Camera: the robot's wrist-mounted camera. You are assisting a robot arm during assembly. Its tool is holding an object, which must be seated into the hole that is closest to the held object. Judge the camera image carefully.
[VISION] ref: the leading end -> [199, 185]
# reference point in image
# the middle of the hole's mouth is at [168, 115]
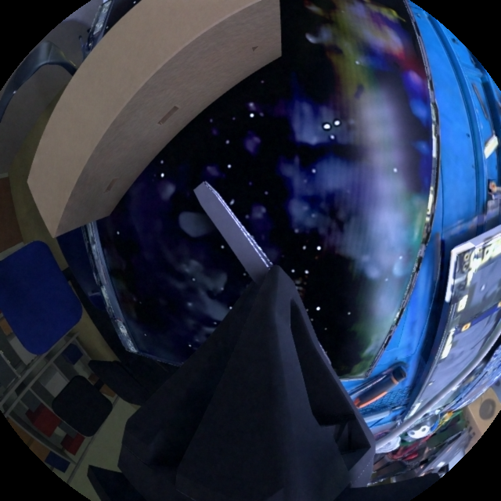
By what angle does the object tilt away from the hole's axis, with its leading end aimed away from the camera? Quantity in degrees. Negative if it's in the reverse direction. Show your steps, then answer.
Leading end at [199, 185]
50 mm back along its center line: [272, 284]
If it were straight, that would be at [277, 285]
The difference has a component of 3.5 px further from the camera
At about 0.99 px/mm, that's 3.5 / 0.99 = 3.5 mm
Its back end leans asin(3.5 / 50) = 4° that way, so its leading end points nearer to the camera
Answer: -4
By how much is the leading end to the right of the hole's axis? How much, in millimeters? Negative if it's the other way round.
-7.0
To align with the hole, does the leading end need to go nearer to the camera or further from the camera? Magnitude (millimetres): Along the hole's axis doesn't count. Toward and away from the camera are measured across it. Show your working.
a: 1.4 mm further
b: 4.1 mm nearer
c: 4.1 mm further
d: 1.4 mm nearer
Leading end at [199, 185], hole at [168, 115]
Gap along the axis ≈ 30.0 mm
Pushed straight in, it lands at [157, 130]
Its miss has a component of 5.0 px further from the camera
Scale that way ≈ 1.21 px/mm
Offset = 5.0 / 1.21 = 4.1 mm
Answer: b
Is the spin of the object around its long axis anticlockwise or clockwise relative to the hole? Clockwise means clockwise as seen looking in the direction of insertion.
anticlockwise
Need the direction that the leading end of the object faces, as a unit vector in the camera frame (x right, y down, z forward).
[-0.56, -0.77, -0.29]
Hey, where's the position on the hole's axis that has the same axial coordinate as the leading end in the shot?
[213, 172]
